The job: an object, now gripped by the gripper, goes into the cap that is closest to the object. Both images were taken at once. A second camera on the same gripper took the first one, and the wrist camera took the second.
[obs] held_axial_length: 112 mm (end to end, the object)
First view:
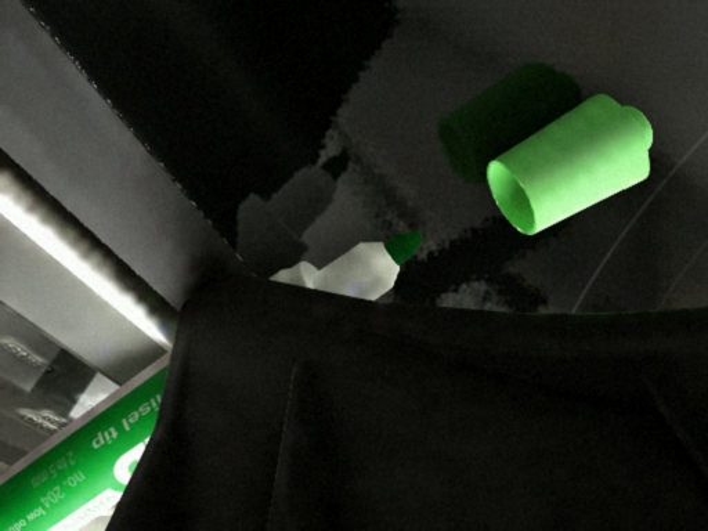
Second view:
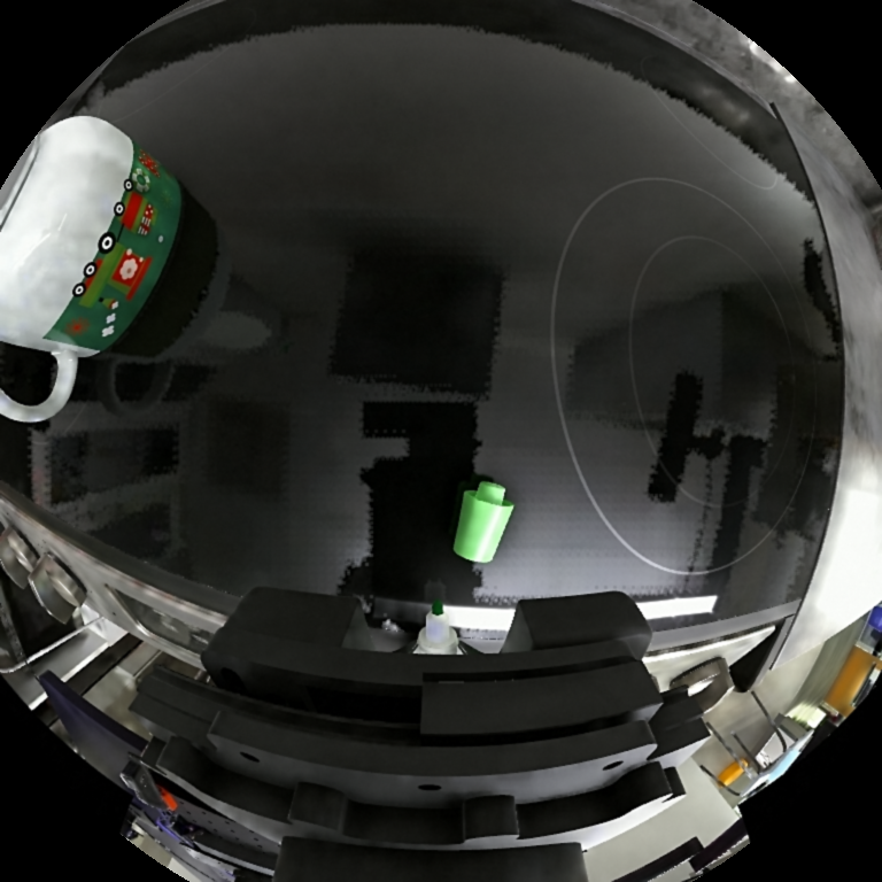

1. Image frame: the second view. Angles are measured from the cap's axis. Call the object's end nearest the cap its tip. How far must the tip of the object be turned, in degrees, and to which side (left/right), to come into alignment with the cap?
13.0 degrees, right
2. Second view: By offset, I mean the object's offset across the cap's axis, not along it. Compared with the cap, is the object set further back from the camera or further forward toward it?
Further forward
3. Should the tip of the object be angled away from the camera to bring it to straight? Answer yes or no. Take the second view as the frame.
yes
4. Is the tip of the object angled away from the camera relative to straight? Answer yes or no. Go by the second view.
no
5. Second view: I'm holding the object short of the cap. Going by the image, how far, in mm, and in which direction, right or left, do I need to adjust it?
8 mm, right
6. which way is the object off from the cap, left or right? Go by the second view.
left
